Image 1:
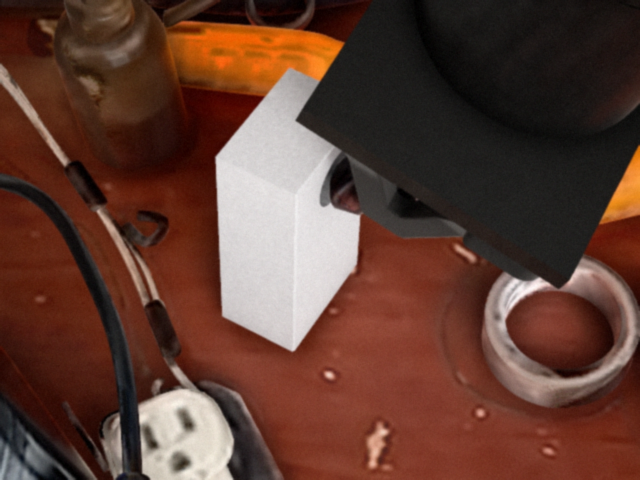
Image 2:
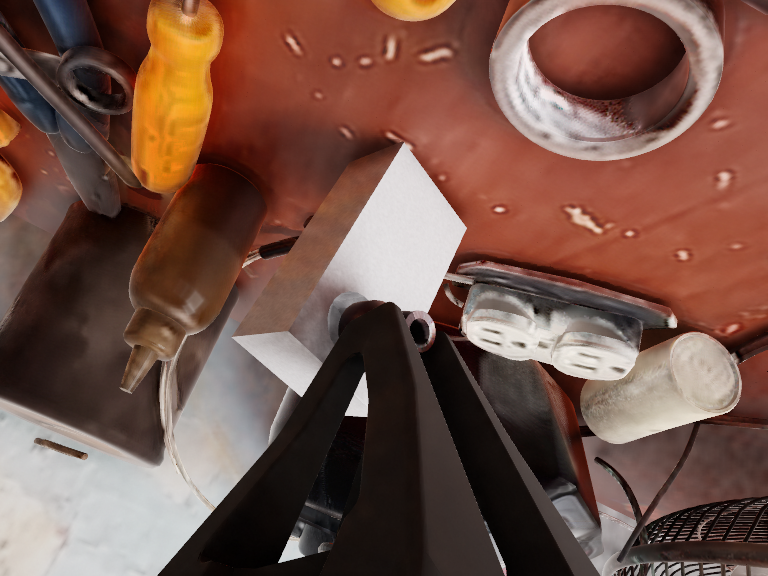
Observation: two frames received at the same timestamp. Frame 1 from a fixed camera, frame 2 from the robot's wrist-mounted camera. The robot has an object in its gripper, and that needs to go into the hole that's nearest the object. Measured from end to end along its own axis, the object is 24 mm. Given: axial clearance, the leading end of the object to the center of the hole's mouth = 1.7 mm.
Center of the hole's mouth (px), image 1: [336, 176]
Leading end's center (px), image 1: [340, 179]
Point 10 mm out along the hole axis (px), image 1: [368, 190]
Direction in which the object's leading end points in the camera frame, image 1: [-0.88, -0.29, 0.37]
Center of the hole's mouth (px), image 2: [354, 325]
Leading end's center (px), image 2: [360, 331]
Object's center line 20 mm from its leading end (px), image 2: [409, 333]
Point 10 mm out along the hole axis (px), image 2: [380, 323]
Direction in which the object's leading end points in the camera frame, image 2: [-0.62, 0.04, 0.79]
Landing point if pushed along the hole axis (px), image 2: [355, 331]
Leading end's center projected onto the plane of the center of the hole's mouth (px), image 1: [334, 177]
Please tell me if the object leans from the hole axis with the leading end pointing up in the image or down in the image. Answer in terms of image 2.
Up
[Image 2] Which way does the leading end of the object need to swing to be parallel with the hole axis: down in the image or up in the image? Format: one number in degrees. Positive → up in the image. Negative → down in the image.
-4
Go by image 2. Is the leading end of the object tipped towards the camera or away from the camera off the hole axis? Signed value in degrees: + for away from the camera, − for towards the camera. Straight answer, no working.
7
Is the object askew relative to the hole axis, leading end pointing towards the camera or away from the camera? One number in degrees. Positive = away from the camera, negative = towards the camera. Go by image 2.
7
